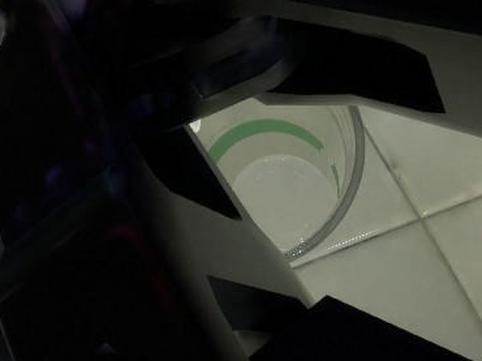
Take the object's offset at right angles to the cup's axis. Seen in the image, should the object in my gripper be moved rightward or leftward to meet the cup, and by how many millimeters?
Rightward, 4.5 mm

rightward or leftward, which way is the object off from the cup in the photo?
leftward

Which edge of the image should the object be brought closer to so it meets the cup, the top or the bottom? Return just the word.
top
